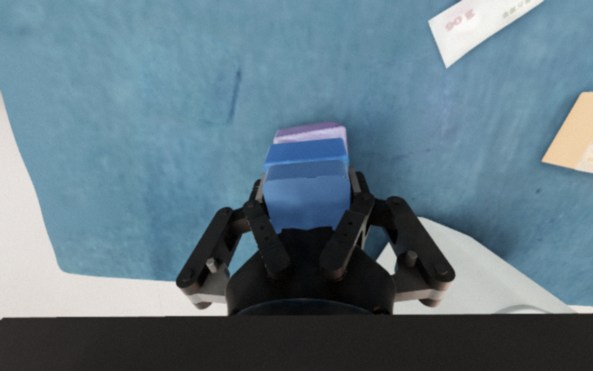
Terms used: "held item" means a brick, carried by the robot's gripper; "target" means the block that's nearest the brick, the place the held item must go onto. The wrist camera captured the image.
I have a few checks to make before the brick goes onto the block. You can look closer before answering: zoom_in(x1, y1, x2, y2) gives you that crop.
zoom_in(220, 120, 380, 280)
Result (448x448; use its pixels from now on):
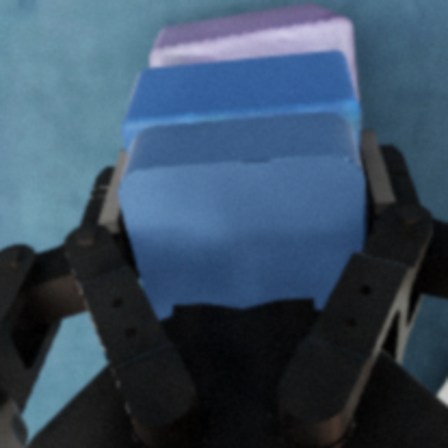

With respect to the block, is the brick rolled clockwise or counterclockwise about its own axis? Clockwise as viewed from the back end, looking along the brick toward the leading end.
clockwise

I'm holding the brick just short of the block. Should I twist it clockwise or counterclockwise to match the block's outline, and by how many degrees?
Counterclockwise, 2.1 degrees.

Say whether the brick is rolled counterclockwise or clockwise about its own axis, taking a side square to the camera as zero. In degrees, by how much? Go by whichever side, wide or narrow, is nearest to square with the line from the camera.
5.9° counterclockwise

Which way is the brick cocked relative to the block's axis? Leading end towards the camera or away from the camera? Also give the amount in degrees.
13.9° towards

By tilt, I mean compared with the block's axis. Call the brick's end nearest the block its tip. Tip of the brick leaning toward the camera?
Yes

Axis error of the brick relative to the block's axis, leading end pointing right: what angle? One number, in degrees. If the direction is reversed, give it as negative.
9.5
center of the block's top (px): (263, 134)
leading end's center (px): (249, 147)
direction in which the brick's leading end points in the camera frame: [0.05, -0.59, 0.80]
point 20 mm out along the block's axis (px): (270, 151)

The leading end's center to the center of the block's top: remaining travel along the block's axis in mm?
Hard to tell from this far: about 0 to 22 mm. A closer look would help.
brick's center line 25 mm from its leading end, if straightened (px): (256, 172)
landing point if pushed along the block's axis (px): (245, 134)
